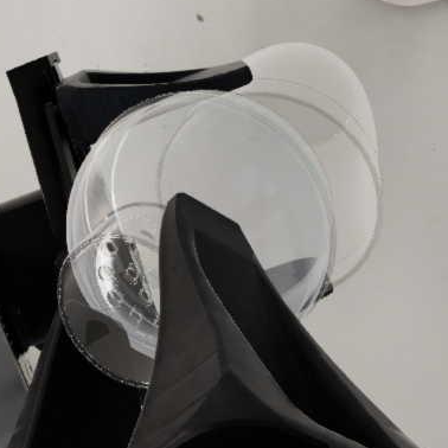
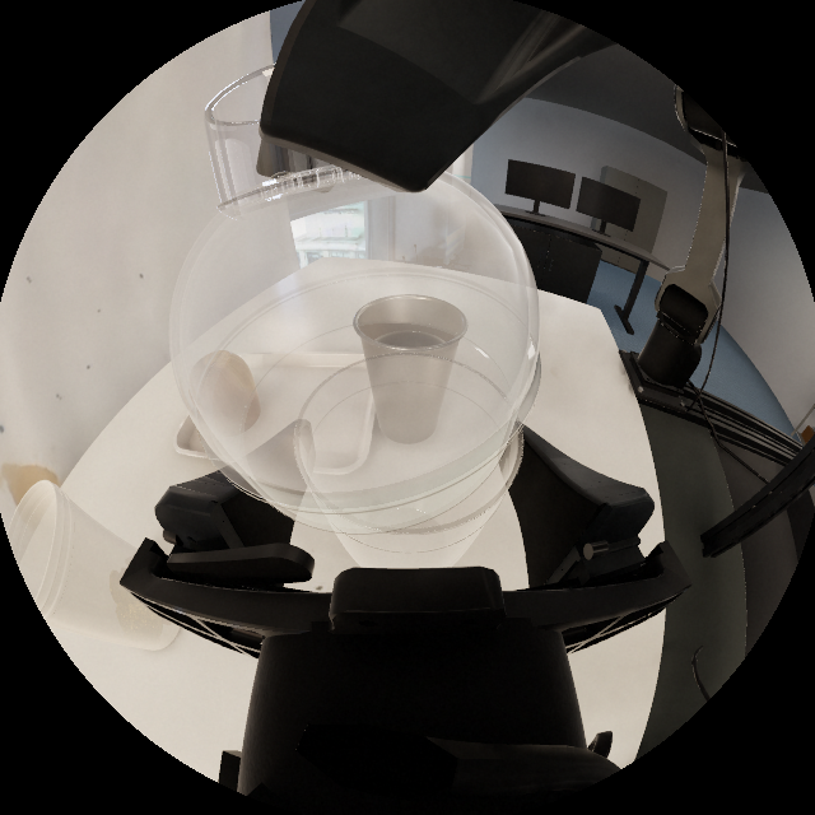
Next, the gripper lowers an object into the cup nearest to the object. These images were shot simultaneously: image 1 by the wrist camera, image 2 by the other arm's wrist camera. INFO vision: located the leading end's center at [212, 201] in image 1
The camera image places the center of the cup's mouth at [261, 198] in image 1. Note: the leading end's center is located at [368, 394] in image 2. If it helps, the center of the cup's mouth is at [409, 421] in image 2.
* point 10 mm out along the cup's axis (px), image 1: [257, 210]
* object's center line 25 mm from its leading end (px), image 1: [191, 228]
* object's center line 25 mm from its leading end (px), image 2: [352, 318]
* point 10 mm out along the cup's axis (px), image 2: [409, 401]
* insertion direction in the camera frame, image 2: [-0.02, 0.69, 0.72]
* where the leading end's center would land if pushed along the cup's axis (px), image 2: [374, 442]
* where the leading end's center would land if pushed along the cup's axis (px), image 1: [226, 176]

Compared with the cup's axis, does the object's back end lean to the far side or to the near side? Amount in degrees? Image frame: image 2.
1° to the near side

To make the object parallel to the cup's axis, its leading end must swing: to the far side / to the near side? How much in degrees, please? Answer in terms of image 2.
1° to the near side

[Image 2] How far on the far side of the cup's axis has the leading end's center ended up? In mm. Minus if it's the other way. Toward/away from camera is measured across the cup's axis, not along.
-9

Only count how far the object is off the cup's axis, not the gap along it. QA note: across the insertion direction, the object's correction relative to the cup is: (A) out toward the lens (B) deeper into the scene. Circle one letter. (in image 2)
B

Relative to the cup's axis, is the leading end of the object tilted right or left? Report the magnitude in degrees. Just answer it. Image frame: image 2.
5° right
